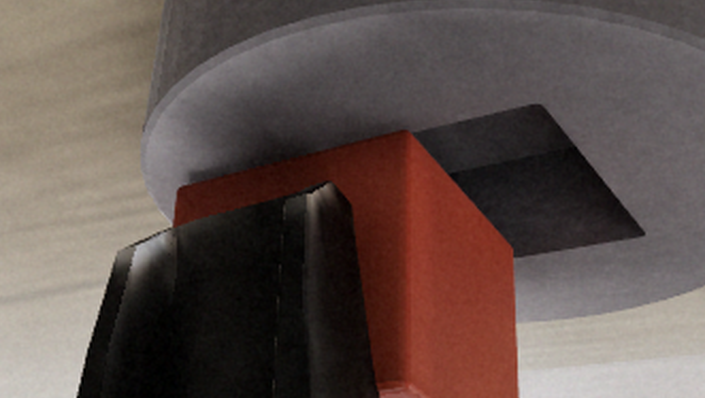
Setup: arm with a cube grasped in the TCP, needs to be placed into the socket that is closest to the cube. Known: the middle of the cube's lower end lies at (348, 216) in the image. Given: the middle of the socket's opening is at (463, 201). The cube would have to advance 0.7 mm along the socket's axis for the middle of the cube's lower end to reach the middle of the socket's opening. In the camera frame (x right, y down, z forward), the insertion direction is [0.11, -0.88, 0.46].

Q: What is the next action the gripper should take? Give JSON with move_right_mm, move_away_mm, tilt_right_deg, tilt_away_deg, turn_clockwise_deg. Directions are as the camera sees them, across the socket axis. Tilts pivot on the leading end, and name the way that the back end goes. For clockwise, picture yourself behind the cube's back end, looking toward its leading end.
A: {"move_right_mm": 12.8, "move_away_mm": -3.6, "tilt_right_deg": -2, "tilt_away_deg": 2, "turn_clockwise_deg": -2}

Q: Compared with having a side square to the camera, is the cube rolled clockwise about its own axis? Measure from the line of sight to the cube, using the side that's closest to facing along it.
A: No

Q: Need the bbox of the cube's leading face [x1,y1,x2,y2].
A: [174, 124, 515, 287]

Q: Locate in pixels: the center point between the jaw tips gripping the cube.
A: (317, 283)

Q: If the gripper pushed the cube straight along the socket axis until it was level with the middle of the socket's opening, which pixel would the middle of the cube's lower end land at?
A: (349, 210)

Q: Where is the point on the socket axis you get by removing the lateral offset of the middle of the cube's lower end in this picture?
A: (463, 207)

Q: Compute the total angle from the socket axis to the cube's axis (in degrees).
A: 2 degrees
